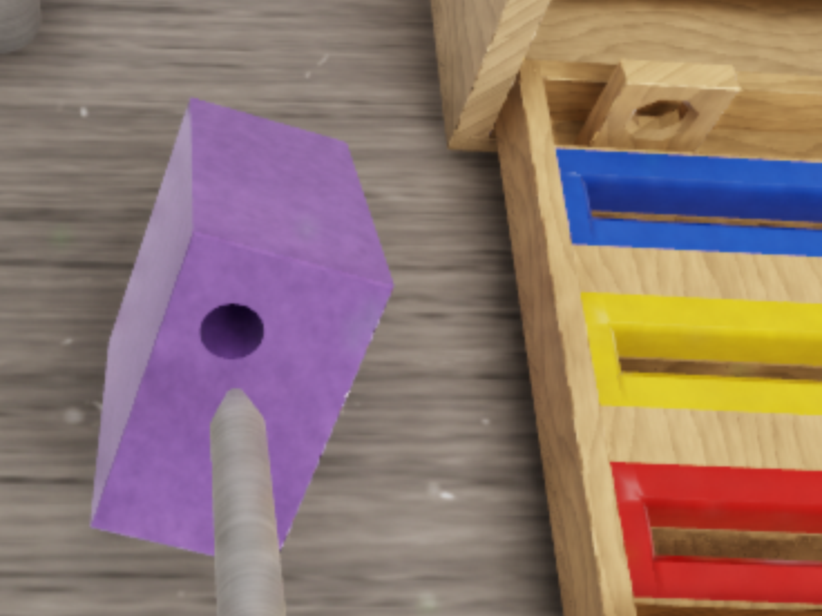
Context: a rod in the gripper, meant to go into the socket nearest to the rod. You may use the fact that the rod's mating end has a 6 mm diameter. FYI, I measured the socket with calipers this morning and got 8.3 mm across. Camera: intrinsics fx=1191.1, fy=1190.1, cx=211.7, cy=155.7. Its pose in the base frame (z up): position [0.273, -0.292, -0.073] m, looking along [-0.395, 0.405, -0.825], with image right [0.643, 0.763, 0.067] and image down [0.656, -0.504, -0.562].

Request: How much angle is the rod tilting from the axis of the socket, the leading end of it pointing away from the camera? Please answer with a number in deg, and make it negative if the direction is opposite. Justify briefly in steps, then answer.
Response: If it were straight, the rod would be seen about 35° from end-on
It's seen about 35° from end-on
Its rear end leans 35 - 35 = 0°
So: 0

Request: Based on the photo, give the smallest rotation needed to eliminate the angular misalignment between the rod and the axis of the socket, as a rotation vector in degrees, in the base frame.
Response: [0, 0, 0]

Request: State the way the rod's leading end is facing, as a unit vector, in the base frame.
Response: [-0.64, 0.55, -0.53]

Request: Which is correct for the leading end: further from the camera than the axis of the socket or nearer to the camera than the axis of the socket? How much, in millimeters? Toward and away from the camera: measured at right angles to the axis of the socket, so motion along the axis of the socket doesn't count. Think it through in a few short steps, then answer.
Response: Leading end at (235, 394), socket at (232, 331)
Gap along the axis ≈ 18.8 mm
Pushed straight in, it lands at (229, 309)
Its miss has a component of 22.9 px nearer to the camera
Scale that way ≈ 6.78 px/mm
Offset = 22.9 / 6.78 = 3.4 mm
So: Nearer, 3.4 mm

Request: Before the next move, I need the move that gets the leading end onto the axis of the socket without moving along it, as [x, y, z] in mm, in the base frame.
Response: [1.8, -0.7, -2.8]

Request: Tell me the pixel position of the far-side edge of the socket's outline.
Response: (234, 359)

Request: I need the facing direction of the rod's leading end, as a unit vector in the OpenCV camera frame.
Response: [-0.03, -0.40, 0.92]

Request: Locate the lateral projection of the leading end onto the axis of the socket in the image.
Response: (238, 419)
